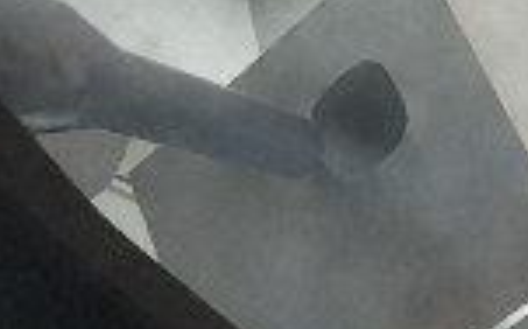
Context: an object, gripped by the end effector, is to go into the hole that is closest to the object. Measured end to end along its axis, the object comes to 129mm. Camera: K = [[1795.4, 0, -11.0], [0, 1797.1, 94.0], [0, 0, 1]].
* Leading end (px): (304, 150)
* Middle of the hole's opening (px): (357, 120)
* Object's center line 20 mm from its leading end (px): (153, 102)
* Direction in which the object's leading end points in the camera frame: [0.77, 0.23, 0.59]
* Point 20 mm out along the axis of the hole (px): (211, 71)
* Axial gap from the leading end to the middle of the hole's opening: 1.1 mm
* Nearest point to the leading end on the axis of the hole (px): (350, 118)
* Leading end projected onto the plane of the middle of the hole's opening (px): (312, 152)

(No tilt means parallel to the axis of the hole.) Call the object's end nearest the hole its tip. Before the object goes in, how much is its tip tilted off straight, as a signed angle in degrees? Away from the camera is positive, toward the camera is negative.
-2°

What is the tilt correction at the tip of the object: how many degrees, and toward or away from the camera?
2° away from the camera

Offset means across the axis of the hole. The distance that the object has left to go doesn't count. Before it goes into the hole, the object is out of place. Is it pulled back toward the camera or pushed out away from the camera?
Pushed out

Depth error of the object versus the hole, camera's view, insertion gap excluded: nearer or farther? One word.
farther

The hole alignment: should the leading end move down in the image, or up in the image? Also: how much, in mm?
4.2 mm up

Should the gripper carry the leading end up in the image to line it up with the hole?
Yes
